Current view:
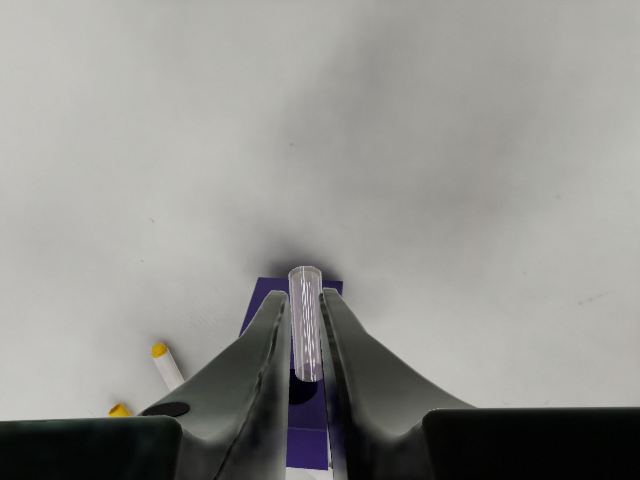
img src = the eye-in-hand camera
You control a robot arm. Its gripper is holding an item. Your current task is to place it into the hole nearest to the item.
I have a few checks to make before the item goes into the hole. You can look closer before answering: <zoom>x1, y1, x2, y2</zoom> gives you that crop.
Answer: <zoom>230, 280, 390, 440</zoom>
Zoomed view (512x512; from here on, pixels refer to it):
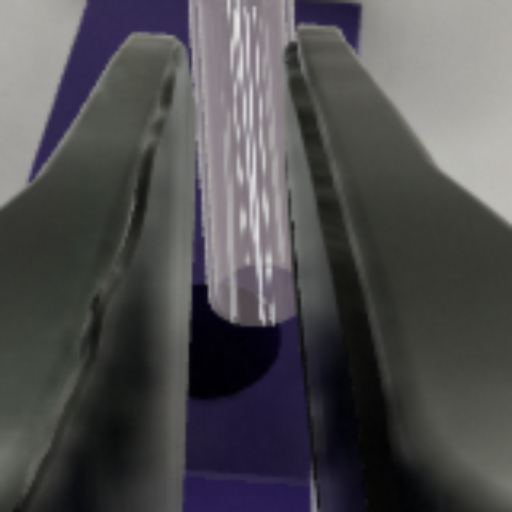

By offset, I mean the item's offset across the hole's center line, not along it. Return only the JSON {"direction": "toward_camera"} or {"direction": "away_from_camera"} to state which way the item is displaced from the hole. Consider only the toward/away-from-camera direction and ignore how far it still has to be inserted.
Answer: {"direction": "away_from_camera"}

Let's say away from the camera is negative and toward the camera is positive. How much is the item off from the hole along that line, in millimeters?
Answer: -1 mm

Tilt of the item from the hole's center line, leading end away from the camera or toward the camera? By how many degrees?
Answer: toward, 8 deg

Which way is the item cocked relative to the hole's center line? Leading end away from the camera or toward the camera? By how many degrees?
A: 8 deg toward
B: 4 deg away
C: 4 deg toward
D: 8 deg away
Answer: A

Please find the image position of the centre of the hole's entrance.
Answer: (208, 338)

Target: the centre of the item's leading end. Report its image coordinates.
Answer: (258, 292)

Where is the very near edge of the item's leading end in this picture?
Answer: (261, 326)

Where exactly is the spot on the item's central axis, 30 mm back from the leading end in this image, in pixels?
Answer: (242, 26)

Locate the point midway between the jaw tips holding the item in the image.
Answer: (240, 14)

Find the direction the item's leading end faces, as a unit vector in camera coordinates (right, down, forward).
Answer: [0.04, 0.90, 0.43]

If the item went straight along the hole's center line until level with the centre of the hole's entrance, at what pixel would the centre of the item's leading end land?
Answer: (260, 330)

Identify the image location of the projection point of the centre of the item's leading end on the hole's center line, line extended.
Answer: (205, 301)
